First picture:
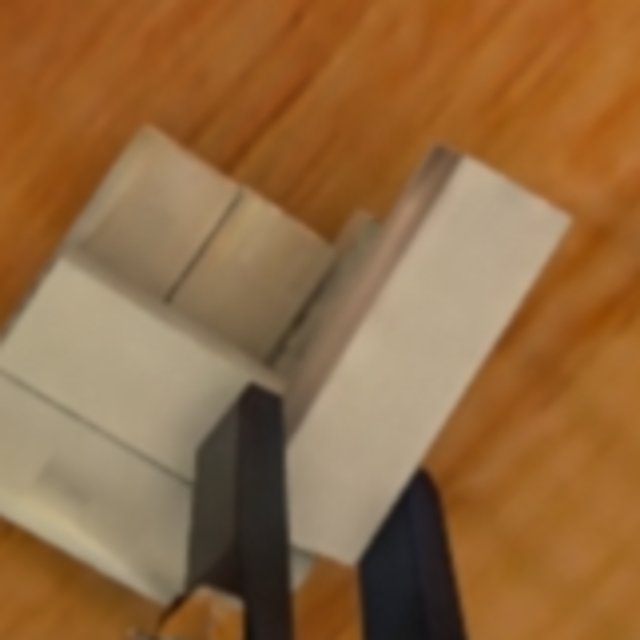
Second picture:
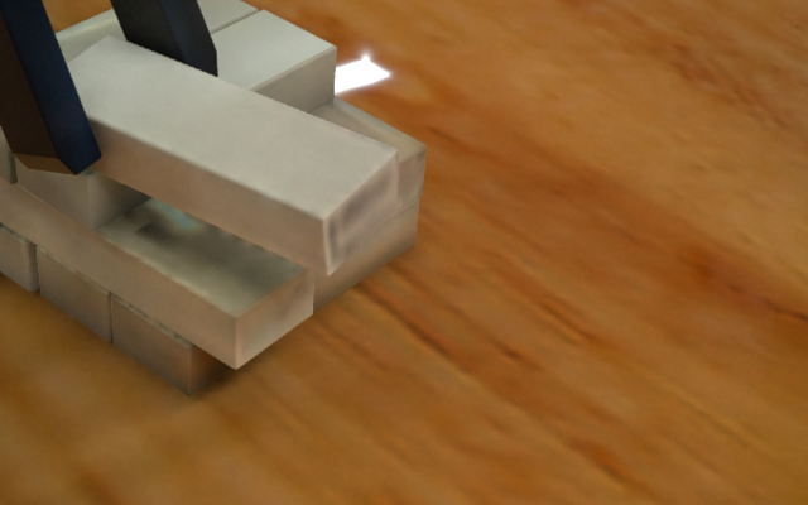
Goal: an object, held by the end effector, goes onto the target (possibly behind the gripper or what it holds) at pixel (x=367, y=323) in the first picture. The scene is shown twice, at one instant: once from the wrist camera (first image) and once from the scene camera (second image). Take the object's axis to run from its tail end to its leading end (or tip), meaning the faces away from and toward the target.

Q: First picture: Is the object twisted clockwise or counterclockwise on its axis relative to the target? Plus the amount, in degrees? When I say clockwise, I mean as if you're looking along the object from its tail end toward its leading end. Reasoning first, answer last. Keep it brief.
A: Across its leading end, its midline runs from (283, 498) to (484, 170)
Matched to the target, that would run from (274, 494) to (493, 175)
So it's rolled about 3° counterclockwise
Final answer: 3° counterclockwise

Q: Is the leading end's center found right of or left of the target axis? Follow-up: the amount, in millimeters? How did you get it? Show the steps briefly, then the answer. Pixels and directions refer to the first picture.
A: Leading end at (380, 339), target at (367, 323)
Gap along the axis ≈ 17.3 mm
Pushed straight on, it lands at (362, 314)
Its miss has a component of 5.0 px left
Scale that way ≈ 4.61 px/mm
Offset = 5.0 / 4.61 = 1.1 mm
Final answer: 1.1 mm left

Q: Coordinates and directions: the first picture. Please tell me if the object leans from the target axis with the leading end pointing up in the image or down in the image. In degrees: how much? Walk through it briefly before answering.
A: Leading end at (380, 339)
10 mm back along its center line: (397, 361)
If it were straight, that would be at (393, 356)
The difference has a component of 5.8 px down in the image
At about 5.37 px/mm, that's 5.8 / 5.37 = 1.1 mm
Its tail end leans asin(1.1 / 10) = 6° that way, so its leading end points up in the image
Final answer: 6° up

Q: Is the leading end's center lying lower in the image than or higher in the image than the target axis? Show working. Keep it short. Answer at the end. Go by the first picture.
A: Leading end at (380, 339), target at (367, 323)
Gap along the axis ≈ 17.3 mm
Pushed straight on, it lands at (362, 314)
Its miss has a component of 8.8 px up in the image
Scale that way ≈ 4.55 px/mm
Offset = 8.8 / 4.55 = 1.9 mm
Final answer: Higher

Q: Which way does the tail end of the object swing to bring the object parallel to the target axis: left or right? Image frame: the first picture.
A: Left
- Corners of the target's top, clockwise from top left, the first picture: (370, 214), (464, 274), (363, 427), (268, 372)
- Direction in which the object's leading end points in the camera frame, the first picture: [-0.18, -0.24, 0.95]
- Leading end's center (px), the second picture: (216, 176)
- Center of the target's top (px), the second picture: (206, 246)
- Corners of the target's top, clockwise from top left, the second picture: (95, 232), (180, 182), (318, 260), (236, 318)
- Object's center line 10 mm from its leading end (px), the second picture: (209, 137)
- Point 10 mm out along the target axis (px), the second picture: (205, 207)
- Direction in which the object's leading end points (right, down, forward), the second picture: [0.05, 0.74, 0.67]
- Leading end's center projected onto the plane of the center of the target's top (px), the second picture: (216, 244)

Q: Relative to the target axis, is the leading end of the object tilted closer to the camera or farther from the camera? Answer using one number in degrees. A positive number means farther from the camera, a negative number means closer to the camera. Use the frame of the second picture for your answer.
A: +3

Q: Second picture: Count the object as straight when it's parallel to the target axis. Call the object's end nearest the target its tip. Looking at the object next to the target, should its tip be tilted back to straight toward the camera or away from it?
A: Its tip should be tilted back toward the camera.
